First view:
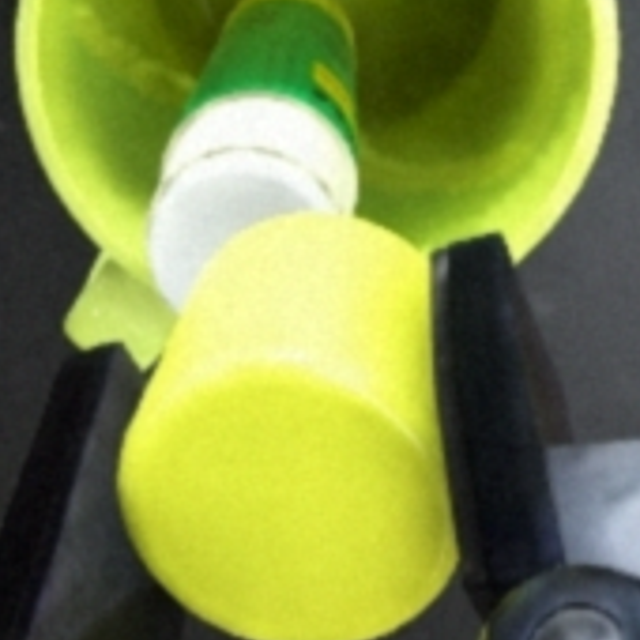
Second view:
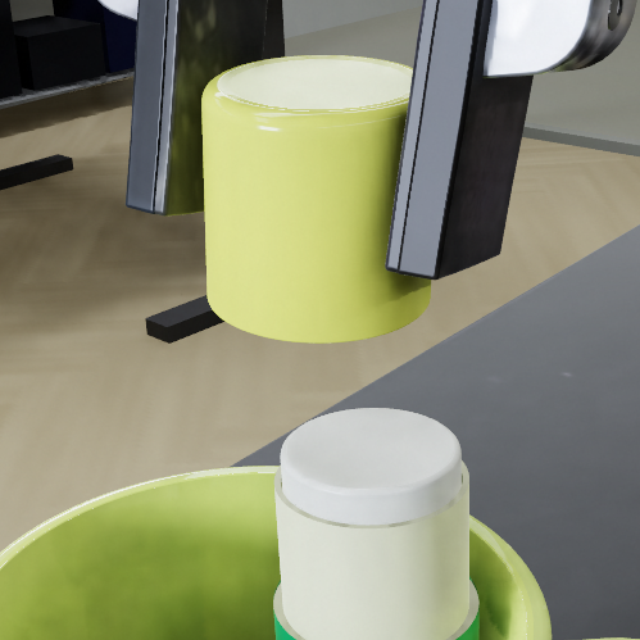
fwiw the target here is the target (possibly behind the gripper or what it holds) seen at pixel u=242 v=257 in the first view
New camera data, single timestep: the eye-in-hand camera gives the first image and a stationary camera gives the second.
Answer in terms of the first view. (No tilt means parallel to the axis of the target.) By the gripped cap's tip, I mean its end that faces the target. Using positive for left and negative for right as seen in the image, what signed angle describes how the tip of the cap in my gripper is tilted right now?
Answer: -5°

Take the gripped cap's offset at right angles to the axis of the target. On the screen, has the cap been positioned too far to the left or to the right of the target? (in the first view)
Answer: It has been positioned too far to the right.
